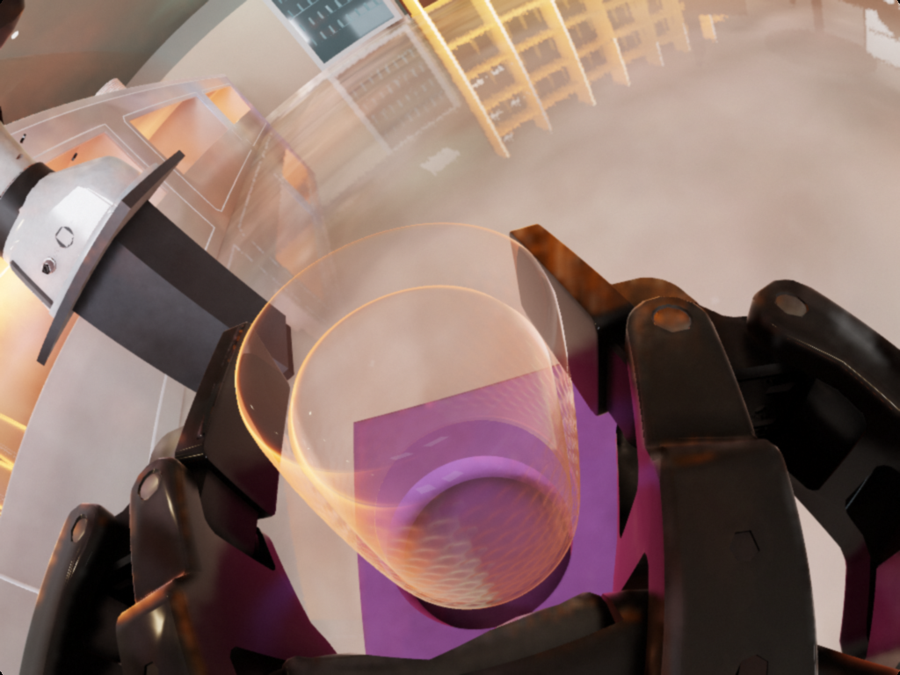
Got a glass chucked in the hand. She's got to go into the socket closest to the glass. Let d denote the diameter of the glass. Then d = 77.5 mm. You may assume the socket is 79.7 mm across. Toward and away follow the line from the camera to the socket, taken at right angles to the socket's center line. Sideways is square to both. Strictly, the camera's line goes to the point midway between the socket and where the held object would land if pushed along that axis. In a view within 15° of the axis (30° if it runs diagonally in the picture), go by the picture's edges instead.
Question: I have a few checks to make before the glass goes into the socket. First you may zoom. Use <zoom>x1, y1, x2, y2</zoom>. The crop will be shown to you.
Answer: <zoom>270, 205, 740, 675</zoom>
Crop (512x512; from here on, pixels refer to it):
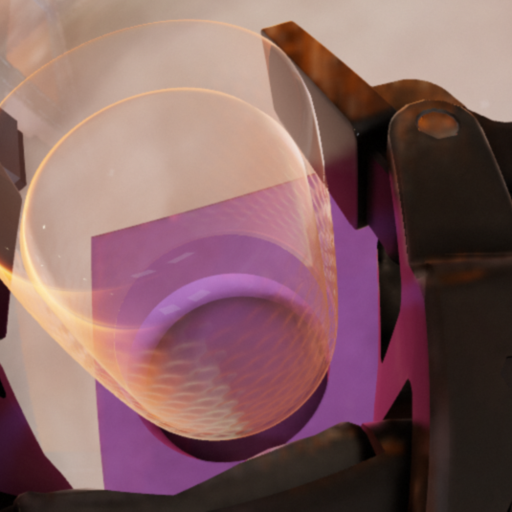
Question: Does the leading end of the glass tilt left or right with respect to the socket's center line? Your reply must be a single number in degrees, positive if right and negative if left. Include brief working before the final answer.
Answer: Leading end at x=218, y=326
50 mm back along its center line: x=181, y=251
If it were straight, that would be at x=177, y=249
The difference has a component of 2.2 px right
At about 4.25 px/mm, that's 2.2 / 4.25 = 0.5 mm
Its rear end leans asin(0.5 / 50) = 1° that way, so its leading end points left
So: -1
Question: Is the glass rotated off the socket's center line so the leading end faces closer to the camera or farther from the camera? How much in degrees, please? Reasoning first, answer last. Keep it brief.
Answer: If it were straight, the glass would be seen about 24° from end-on
It's seen about 23° from end-on
Its rear end leans 24 - 23 = 1° closer to the camera, so its leading end points farther from the camera
So: Farther, 1°
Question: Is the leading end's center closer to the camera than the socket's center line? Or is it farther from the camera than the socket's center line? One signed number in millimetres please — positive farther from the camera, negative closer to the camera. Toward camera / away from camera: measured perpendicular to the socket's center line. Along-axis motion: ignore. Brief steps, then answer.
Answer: Leading end at x=218, y=326, socket at x=225, y=361
Gap along the axis ≈ 28.0 mm
Pushed straight in, it lands at x=231, y=351
Its miss has a component of 5.9 px farther from the camera
Scale that way ≈ 2.36 px/mm
Offset = 5.9 / 2.36 = 2.5 mm
So: 2.5
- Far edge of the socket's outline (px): x=182, y=286
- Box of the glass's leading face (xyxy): [108, 230, 336, 439]
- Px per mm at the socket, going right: 2.6
